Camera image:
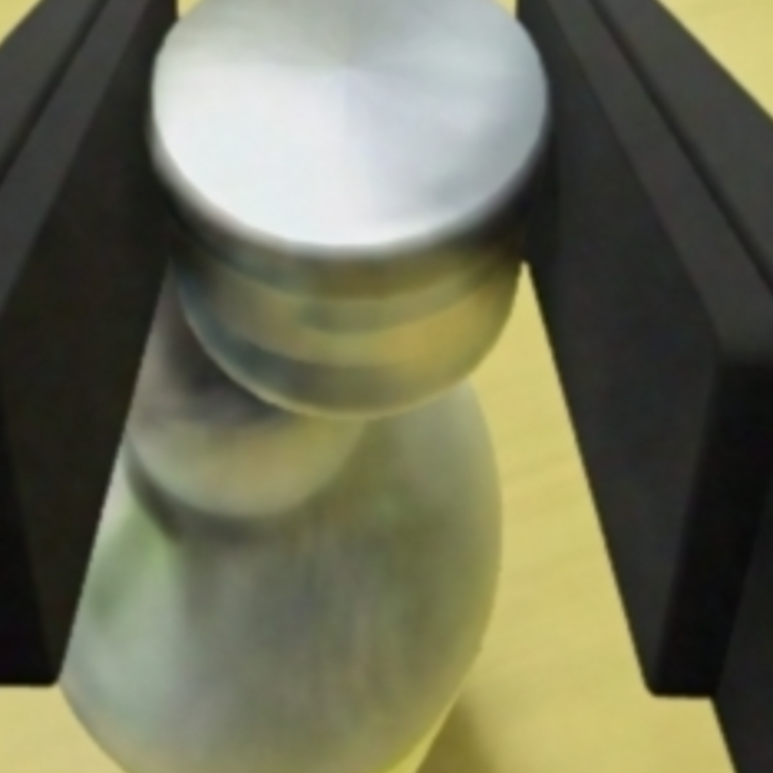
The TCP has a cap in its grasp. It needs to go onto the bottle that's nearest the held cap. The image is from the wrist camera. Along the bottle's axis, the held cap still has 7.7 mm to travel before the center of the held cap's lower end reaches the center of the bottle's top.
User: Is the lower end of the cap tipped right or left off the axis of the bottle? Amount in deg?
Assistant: 0°
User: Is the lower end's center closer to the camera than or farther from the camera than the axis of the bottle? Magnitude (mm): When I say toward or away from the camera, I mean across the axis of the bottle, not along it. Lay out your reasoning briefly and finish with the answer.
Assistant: Lower end at [346, 249], bottle at [231, 277]
Gap along the axis ≈ 7.7 mm
Pushed straight on, it lands at [346, 291]
Its miss has a component of 26.9 px closer to the camera
Scale that way ≈ 10.38 px/mm
Offset = 26.9 / 10.38 = 2.6 mm
Answer: 2.6 mm closer
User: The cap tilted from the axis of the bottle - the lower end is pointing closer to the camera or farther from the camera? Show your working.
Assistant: If it were straight, the cap would be seen about 28° from end-on
It's seen about 33° from end-on
Its top leans 33 - 28 = 5° farther from the camera, so its lower end points closer to the camera
Answer: Closer
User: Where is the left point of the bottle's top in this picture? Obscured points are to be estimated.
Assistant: [83, 293]
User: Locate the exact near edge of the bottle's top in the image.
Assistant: [236, 436]
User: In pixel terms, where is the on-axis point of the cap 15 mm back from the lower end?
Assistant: [347, 135]
